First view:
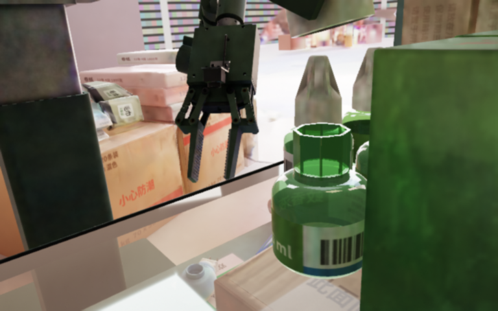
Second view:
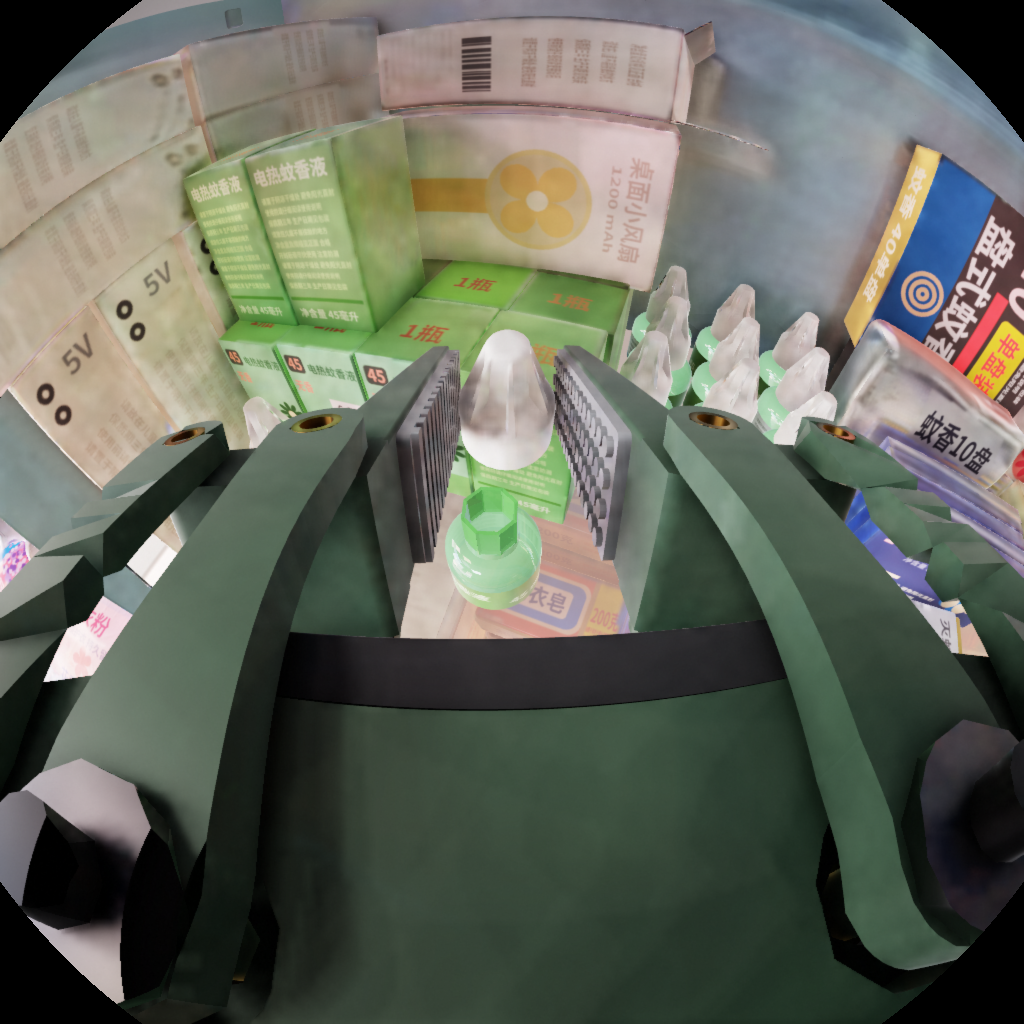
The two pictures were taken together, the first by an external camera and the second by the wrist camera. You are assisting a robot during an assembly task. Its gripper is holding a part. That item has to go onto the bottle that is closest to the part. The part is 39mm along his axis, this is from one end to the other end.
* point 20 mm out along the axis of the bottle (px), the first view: x=322, y=76
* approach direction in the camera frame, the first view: [0.05, 0.94, 0.33]
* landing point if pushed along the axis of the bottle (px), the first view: x=330, y=135
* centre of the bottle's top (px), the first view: x=321, y=129
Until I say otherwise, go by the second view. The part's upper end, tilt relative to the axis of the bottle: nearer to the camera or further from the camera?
nearer
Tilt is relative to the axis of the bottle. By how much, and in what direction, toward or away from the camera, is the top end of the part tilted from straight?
13° toward the camera
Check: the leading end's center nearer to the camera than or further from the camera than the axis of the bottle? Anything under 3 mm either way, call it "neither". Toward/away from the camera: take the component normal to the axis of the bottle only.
further
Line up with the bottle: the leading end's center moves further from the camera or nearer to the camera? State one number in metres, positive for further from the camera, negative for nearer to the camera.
-0.005
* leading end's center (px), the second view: x=506, y=429
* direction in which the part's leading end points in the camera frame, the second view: [-0.02, 0.32, 0.95]
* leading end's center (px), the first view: x=332, y=27
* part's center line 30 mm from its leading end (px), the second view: x=507, y=368
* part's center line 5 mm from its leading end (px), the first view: x=328, y=11
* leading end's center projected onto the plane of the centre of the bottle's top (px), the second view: x=508, y=496
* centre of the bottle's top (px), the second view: x=489, y=510
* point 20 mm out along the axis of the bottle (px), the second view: x=486, y=477
